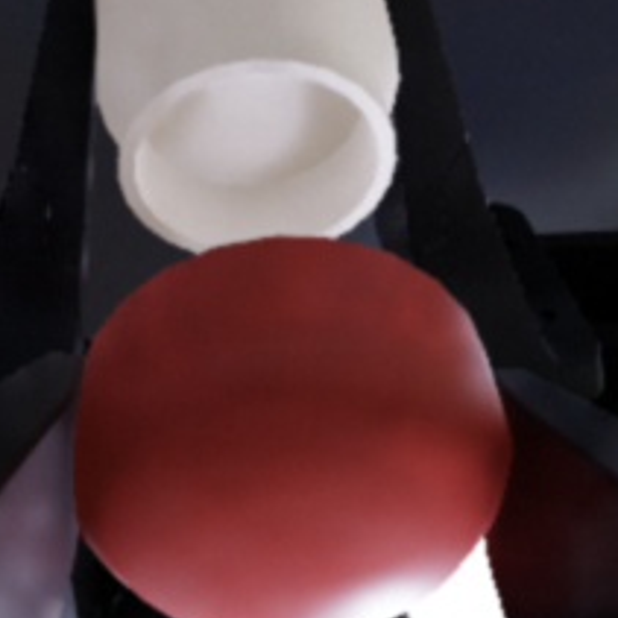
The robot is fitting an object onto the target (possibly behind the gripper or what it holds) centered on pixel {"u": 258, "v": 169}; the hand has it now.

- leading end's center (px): (284, 408)
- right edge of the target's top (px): (397, 154)
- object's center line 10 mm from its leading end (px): (290, 478)
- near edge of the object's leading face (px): (267, 236)
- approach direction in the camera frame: [-0.03, -0.76, 0.65]
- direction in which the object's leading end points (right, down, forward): [0.02, -0.56, 0.83]
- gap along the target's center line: 34.3 mm
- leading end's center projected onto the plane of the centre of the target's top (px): (259, 169)
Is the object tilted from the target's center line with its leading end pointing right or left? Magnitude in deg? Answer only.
0°
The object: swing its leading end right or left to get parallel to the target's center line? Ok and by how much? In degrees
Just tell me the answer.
0°
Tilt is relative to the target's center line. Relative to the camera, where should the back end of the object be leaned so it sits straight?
Away from the camera
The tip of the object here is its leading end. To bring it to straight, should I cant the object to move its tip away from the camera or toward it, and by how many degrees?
Tip toward the camera, 15°
